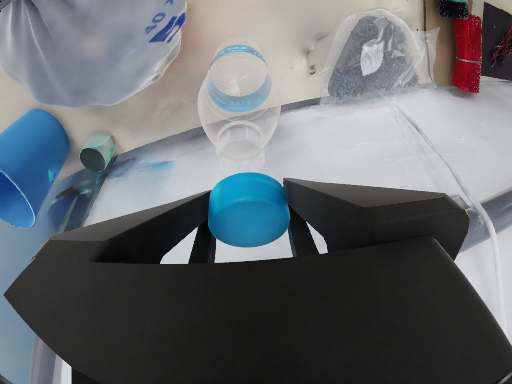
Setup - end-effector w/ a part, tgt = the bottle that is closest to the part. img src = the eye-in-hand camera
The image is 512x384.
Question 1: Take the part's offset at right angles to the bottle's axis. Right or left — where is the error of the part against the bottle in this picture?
Right
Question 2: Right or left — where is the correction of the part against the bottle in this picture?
Left
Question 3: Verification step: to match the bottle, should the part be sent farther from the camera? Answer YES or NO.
YES
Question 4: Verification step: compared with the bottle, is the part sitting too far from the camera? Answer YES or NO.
NO
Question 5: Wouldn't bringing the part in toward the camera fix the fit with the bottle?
No
